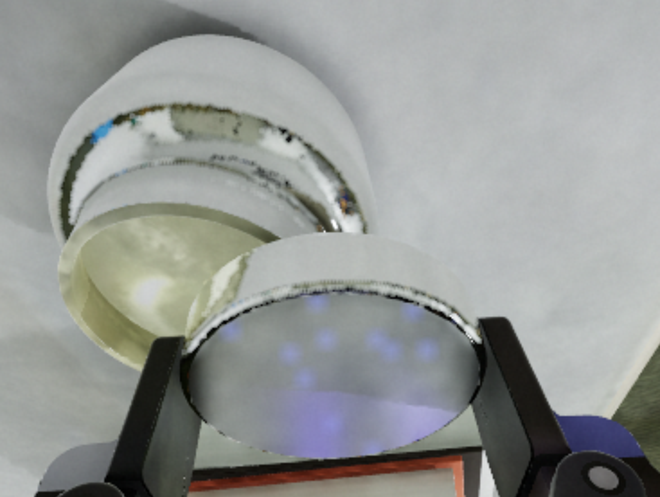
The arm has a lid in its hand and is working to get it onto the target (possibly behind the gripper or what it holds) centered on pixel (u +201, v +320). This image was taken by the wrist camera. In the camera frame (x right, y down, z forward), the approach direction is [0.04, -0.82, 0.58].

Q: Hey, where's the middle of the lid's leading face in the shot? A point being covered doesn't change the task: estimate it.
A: [332, 345]
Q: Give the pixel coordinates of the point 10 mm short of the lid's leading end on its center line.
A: [334, 382]
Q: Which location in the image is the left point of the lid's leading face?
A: [186, 331]
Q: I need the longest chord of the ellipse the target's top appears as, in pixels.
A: 285
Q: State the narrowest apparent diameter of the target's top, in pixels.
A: 177
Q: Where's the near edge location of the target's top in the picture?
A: [199, 208]
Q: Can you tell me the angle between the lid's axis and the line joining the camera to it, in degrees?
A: 51
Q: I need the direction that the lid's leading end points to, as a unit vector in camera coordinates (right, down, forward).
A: [-0.04, -0.82, 0.58]
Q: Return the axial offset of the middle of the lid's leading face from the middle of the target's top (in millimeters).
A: 4.5
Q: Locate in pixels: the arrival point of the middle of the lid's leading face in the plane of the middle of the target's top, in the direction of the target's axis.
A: [332, 330]
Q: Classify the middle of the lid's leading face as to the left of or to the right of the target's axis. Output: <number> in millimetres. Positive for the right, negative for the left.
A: +29.8
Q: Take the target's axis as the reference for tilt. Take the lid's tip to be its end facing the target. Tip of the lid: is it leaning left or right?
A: Left.
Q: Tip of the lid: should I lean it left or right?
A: Right.
